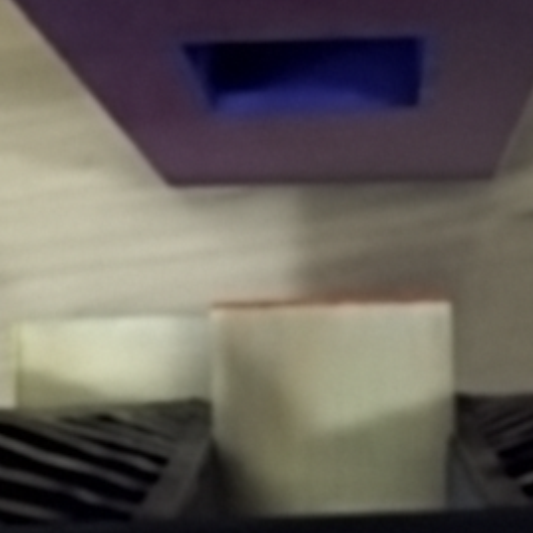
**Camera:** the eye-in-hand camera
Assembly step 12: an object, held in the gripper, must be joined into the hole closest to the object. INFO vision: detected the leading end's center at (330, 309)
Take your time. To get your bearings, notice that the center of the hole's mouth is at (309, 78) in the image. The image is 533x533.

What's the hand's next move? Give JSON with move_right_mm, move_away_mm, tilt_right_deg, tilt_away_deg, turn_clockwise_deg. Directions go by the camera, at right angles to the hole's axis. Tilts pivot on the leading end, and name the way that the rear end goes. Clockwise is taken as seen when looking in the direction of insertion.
{"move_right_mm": -2.3, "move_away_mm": -3.3, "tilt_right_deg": -1, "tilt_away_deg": -1, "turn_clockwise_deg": -2}
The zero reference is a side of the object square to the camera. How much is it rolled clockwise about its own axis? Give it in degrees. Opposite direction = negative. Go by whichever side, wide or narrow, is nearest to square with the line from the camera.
0
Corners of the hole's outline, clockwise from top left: (179, 43), (427, 35), (418, 107), (214, 113)
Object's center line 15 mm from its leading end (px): (333, 422)
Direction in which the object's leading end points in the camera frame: [-0.03, -1.00, 0.09]
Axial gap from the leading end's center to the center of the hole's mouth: 30.7 mm
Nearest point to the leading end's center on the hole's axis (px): (312, 307)
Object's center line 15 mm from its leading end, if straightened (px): (331, 422)
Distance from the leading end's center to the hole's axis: 4.0 mm
